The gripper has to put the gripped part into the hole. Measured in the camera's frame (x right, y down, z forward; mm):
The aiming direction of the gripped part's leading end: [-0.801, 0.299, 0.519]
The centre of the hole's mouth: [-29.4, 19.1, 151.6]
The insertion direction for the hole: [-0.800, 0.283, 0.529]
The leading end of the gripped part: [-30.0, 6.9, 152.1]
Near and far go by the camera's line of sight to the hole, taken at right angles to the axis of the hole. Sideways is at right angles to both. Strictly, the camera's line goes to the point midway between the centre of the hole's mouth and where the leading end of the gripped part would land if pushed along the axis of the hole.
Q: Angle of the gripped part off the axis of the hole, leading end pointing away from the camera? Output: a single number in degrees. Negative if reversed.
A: -1
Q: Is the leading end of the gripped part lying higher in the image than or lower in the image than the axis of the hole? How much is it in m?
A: Higher, 0.012 m
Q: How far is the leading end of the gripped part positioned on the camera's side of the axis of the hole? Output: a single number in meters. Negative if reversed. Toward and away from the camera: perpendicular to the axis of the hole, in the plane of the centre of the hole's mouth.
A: -0.002
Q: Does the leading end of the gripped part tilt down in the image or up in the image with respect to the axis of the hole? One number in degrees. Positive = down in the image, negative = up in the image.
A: 1
